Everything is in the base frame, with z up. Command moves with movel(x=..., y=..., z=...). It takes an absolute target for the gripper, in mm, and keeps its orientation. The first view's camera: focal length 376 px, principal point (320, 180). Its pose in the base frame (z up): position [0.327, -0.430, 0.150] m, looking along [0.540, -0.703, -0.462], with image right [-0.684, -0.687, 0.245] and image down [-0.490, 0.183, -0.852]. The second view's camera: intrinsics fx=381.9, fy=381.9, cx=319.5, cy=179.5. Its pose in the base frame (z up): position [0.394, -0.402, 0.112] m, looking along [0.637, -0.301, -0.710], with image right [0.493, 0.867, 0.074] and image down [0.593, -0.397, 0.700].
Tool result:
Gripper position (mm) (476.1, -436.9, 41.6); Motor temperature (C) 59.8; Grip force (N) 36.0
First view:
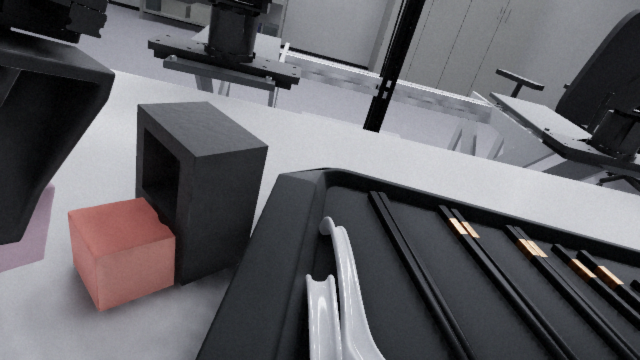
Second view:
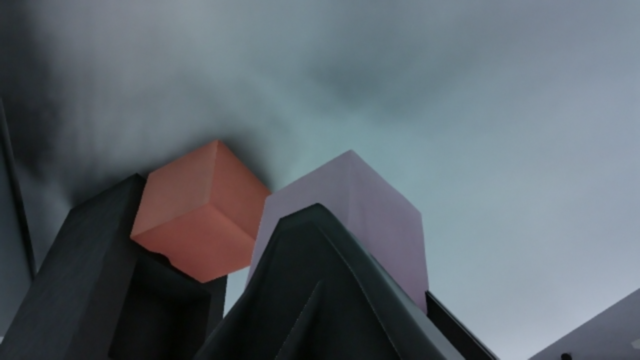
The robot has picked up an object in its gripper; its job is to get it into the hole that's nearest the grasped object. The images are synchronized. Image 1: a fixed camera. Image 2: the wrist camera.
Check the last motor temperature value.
59.8 C
